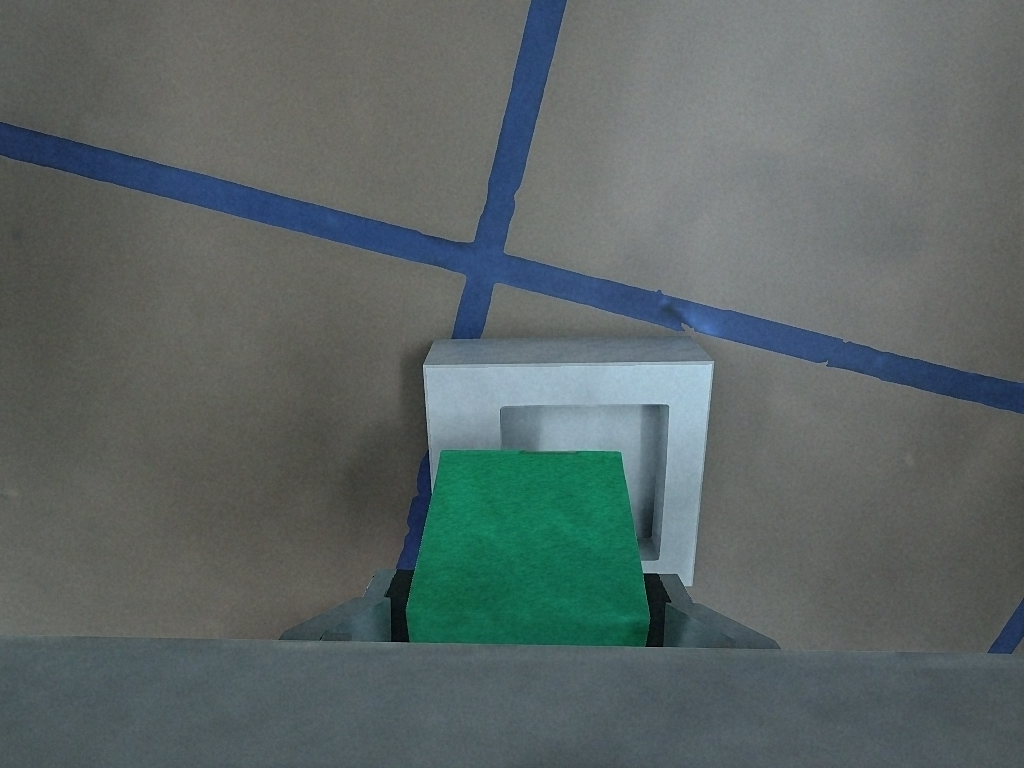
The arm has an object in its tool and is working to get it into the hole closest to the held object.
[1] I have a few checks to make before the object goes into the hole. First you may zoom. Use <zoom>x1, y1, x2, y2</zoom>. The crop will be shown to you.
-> <zoom>290, 278, 780, 768</zoom>
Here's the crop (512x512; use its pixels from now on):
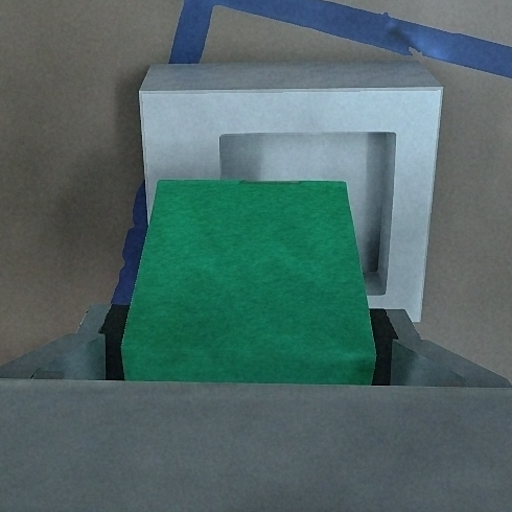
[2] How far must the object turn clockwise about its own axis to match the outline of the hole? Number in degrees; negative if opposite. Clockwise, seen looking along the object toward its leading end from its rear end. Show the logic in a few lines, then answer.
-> Across its leading end, its midline runs from (161, 257) to (339, 258)
Matched to the hole, that would run from (161, 258) to (339, 257)
So it's rolled about 1° clockwise
Final answer: -1
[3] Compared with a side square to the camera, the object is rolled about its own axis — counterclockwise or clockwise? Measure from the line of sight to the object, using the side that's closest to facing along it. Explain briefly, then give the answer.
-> Across its leading end, its midline runs from (161, 257) to (339, 258)
Square to the camera, that would run from (162, 259) to (339, 256)
So it's rolled about 2° clockwise
Final answer: Clockwise
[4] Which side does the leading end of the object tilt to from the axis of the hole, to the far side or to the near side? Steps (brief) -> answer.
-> If it were straight, the object would be seen about 33° from end-on
It's seen about 44° from end-on
Its rear end leans 44 - 33 = 11° to the far side, so its leading end points to the near side
Final answer: Near side
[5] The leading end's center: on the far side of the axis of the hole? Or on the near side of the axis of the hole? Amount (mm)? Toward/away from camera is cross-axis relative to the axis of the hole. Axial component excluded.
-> Near side, 5.2 mm
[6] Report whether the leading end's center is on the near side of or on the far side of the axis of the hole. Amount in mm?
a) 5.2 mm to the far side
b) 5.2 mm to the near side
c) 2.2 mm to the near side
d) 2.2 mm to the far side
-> b
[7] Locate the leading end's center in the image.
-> (250, 258)
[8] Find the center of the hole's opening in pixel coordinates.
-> (305, 218)
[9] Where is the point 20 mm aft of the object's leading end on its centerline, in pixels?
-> (252, 318)
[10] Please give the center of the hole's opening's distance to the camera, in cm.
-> 20.2 cm
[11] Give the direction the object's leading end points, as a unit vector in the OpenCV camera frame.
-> [0.01, -0.52, 0.85]
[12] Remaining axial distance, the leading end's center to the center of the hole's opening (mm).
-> 26.6 mm
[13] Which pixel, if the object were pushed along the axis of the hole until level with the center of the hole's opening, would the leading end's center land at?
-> (249, 209)
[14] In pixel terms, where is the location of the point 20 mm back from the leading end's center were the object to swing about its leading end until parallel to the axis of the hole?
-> (252, 305)
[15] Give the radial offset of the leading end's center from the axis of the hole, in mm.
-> 17.5 mm
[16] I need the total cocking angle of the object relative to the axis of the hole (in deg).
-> 11 degrees
